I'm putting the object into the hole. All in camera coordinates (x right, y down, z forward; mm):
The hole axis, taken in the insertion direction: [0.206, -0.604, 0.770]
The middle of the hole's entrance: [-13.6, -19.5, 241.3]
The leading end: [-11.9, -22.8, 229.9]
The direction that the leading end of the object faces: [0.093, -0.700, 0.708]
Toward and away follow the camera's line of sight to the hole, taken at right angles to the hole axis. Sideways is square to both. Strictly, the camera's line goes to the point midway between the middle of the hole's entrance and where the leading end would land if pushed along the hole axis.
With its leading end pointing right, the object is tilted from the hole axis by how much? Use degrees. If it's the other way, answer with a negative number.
-8
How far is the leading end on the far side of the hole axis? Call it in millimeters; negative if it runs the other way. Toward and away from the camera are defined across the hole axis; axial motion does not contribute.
-10.0
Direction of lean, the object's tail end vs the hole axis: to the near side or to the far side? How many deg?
far side, 4°
